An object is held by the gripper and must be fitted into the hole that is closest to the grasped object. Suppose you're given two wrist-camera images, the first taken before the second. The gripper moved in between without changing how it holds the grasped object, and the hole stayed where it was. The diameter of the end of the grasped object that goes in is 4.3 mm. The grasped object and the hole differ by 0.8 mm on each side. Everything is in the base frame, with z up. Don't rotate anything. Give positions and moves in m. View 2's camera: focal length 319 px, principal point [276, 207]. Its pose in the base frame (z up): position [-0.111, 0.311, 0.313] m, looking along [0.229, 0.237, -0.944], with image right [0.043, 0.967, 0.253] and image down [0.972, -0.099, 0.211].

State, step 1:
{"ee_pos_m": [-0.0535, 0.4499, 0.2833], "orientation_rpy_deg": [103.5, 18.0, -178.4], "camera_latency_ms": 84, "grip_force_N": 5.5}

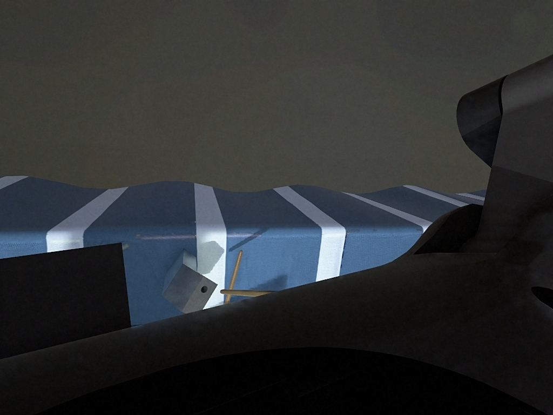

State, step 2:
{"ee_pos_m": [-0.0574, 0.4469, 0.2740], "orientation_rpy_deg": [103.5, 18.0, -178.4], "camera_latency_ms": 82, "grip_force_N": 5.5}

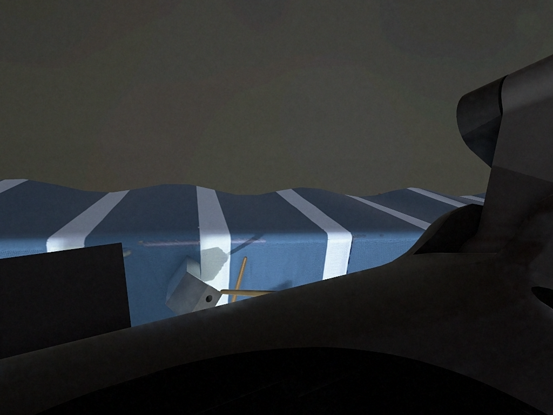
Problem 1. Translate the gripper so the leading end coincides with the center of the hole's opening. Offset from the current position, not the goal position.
[0.0022, -0.0100, 0.0045]
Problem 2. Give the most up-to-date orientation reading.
[103.5, 18.0, -178.4]
